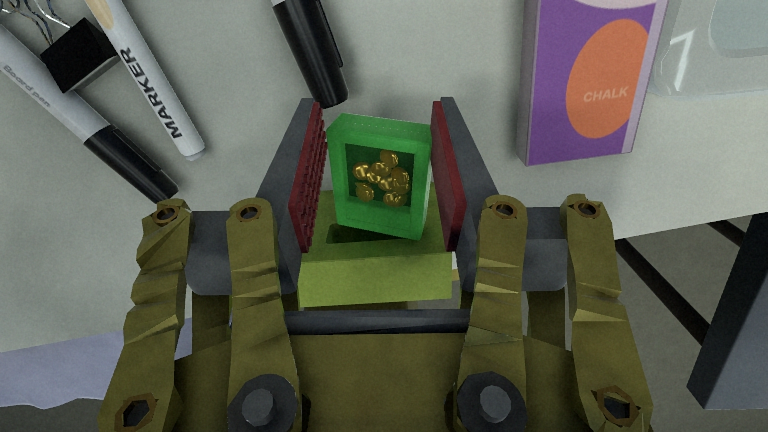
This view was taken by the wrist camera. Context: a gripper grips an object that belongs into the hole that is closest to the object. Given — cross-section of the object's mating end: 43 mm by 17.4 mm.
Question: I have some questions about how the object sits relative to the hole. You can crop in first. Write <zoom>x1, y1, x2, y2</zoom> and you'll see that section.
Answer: <zoom>280, 90, 490, 300</zoom>
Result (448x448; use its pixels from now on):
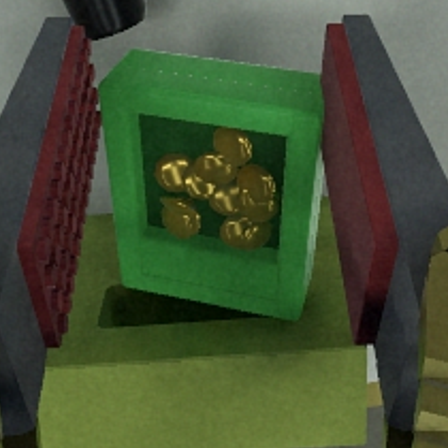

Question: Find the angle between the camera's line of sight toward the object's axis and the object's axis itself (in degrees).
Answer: 46

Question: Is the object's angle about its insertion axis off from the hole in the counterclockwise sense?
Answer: No.

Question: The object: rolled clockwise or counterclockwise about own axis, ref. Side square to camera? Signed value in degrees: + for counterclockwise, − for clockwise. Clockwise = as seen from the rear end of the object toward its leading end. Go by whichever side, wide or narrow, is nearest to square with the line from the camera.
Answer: -16

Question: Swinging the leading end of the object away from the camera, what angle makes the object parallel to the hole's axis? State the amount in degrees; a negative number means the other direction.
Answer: -10

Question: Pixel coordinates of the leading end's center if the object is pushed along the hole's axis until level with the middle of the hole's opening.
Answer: (219,297)

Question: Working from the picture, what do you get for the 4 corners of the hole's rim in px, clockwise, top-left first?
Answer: (107,285), (279,272), (283,315), (95,329)

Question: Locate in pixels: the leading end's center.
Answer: (217,282)

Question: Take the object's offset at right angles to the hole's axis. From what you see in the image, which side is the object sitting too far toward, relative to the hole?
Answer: The right

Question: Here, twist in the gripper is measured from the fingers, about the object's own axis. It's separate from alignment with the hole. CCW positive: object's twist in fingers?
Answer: -17°

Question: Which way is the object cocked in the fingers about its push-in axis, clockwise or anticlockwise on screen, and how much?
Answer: clockwise, 17°

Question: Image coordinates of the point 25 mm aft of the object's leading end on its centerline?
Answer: (217,199)

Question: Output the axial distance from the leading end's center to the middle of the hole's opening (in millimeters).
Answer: 4.3
